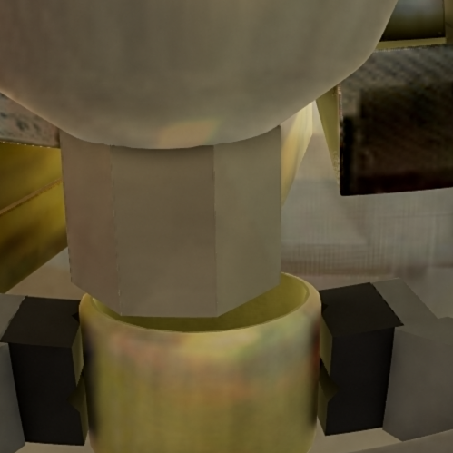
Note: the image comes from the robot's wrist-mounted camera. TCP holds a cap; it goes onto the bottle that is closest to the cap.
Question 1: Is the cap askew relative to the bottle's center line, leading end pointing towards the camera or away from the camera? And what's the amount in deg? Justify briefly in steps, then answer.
Leading end at [199, 293]
20 mm back along its center line: [202, 410]
If it were straight, that would be at [202, 398]
The difference has a component of 14.2 px towards the camera
At about 3.88 px/mm, that's 14.2 / 3.88 = 3.7 mm
Its rear end leans asin(3.7 / 20) = 11° that way, so its leading end points away from the camera
Answer: 11° away
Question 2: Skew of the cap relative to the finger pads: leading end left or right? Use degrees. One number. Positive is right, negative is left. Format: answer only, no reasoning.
0
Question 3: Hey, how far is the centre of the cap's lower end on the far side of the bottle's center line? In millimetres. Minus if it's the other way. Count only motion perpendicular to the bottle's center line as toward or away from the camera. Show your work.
Leading end at [199, 293], bottle at [177, 268]
Gap along the axis ≈ 5.7 mm
Pushed straight on, it lands at [198, 259]
Its miss has a component of 8.5 px away from the camera
Scale that way ≈ 3.09 px/mm
Offset = 8.5 / 3.09 = 2.8 mm
Answer: +2.8
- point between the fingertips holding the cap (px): [199, 332]
